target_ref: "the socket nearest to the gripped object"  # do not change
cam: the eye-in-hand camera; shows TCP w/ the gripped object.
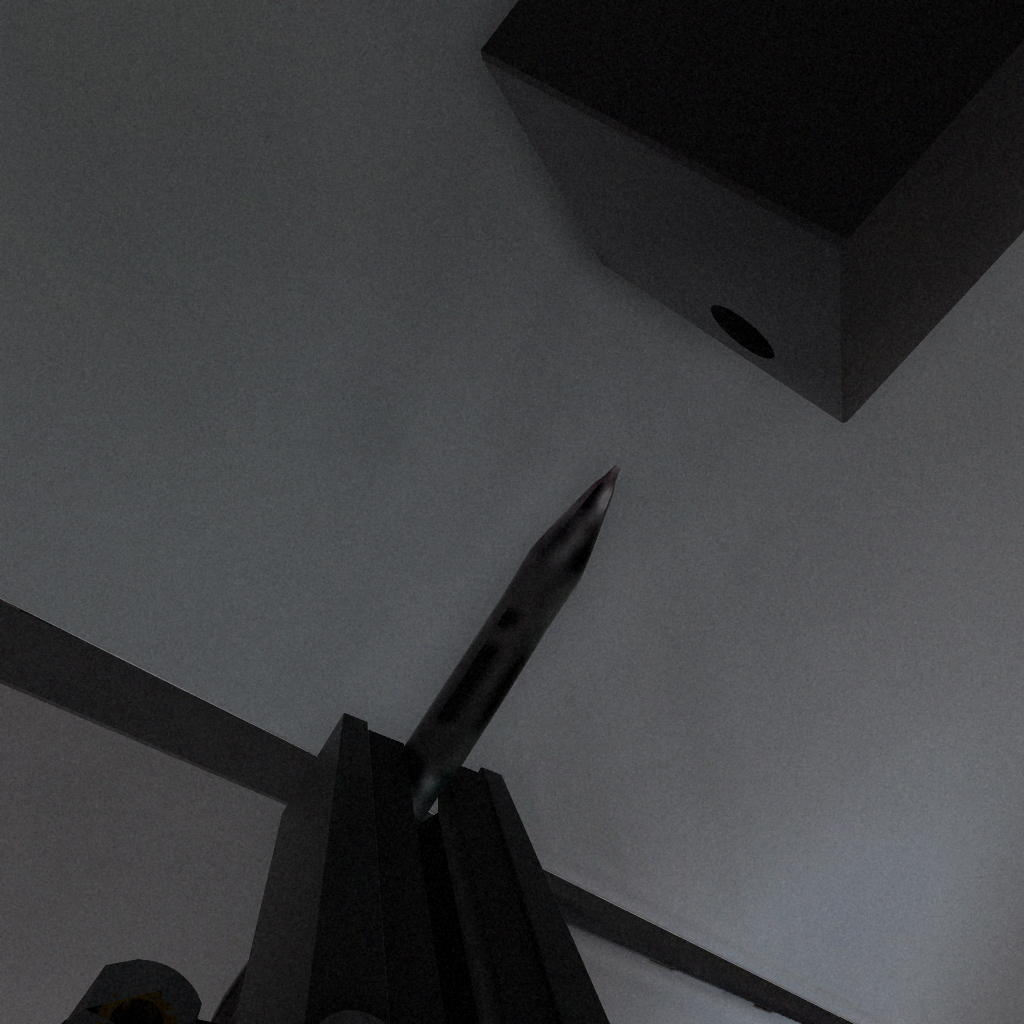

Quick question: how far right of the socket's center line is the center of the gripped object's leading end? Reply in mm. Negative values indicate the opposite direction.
-0.7
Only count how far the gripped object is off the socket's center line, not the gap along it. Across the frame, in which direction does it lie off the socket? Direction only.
left
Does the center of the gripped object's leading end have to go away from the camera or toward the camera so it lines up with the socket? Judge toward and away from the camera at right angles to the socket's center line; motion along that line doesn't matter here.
Toward
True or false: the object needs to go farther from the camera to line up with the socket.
False
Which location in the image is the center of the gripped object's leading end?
(618, 466)
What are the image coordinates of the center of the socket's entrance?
(741, 332)
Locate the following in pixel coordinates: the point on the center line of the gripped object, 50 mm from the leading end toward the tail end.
(460, 709)
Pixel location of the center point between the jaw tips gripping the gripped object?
(397, 805)
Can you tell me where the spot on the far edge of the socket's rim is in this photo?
(734, 340)
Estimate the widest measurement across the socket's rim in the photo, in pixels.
80 px
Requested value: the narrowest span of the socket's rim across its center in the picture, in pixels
22 px
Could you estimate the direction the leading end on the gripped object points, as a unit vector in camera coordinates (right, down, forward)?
[0.53, -0.84, -0.12]
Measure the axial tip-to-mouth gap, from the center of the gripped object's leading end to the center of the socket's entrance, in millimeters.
28.0 mm
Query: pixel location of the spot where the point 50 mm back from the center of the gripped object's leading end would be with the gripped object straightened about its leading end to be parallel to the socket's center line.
(426, 683)
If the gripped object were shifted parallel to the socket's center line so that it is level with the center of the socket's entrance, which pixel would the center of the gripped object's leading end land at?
(734, 333)
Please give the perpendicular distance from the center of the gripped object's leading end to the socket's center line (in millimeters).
3.1 mm
